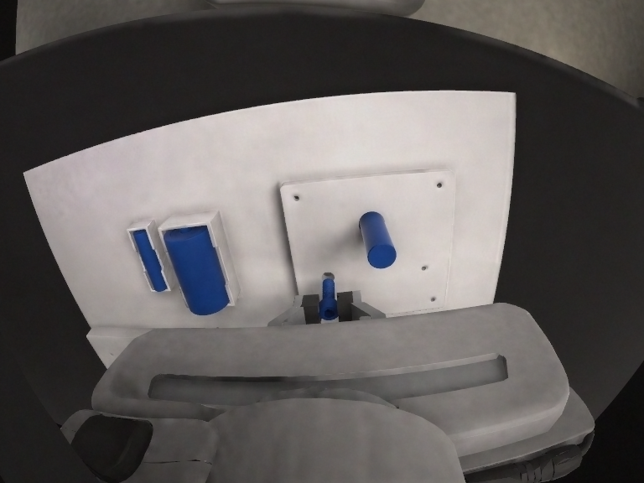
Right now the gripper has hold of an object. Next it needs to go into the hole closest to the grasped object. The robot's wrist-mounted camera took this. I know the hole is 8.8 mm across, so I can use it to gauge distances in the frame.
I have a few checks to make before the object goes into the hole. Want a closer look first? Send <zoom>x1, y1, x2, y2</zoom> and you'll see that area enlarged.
<zoom>270, 230, 370, 330</zoom>
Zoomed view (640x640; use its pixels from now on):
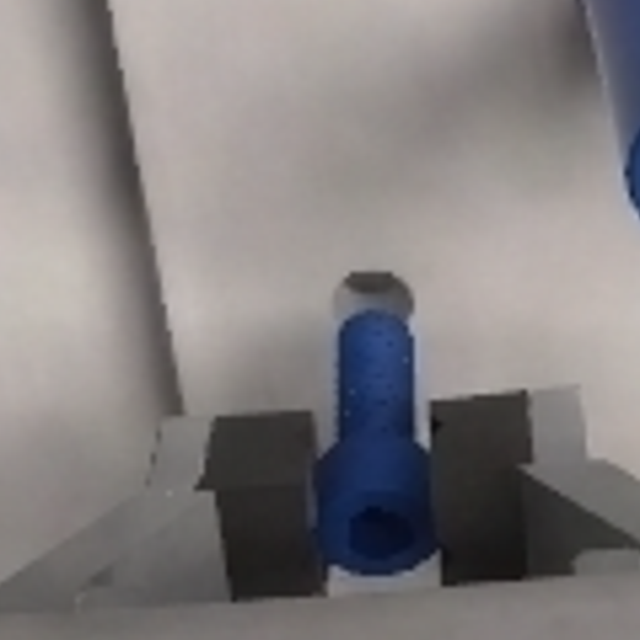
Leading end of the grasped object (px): (374, 338)
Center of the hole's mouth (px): (372, 305)
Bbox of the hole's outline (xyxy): [331, 271, 412, 338]
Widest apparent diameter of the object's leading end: 77 px
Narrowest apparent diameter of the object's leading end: 57 px
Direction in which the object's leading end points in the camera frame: [0.00, -0.57, 0.82]
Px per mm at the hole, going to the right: 9.2
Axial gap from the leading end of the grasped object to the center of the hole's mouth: 11.4 mm
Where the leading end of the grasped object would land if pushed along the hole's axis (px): (373, 278)
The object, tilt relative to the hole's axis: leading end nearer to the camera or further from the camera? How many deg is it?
7° nearer
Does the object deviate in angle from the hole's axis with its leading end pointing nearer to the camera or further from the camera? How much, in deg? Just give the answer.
7° nearer
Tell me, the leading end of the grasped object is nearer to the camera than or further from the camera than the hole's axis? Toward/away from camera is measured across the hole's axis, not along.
Nearer
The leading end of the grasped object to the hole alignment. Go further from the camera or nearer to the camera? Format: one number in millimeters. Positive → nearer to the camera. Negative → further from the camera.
-3.5
